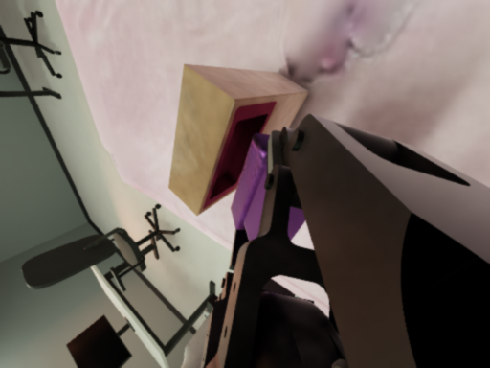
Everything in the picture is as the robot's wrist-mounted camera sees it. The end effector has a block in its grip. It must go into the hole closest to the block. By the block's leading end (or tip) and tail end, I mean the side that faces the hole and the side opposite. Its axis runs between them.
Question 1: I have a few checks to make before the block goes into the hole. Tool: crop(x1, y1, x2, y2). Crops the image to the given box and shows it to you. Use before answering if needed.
crop(170, 70, 340, 240)
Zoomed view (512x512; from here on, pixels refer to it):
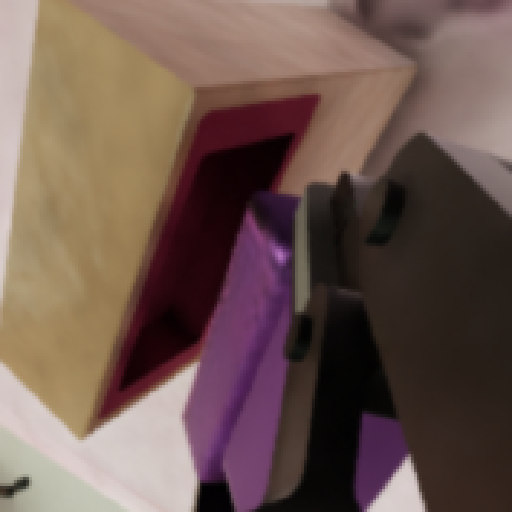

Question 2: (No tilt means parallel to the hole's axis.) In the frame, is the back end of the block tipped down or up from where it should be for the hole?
down

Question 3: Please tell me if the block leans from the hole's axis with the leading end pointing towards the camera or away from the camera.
away

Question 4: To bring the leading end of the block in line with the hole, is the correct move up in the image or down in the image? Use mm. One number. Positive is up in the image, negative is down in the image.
-1

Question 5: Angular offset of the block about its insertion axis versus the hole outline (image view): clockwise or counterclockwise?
counterclockwise

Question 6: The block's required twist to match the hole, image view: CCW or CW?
CW

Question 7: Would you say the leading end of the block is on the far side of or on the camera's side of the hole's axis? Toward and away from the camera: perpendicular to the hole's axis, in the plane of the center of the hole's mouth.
far side
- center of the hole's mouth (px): x=200, y=272
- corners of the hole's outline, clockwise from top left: x=202, y=155, x=297, y=131, x=199, y=341, x=116, y=394
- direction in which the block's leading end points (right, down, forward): [-0.24, -0.68, 0.69]
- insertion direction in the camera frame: [-0.74, -0.62, 0.25]
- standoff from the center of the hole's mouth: 21 mm
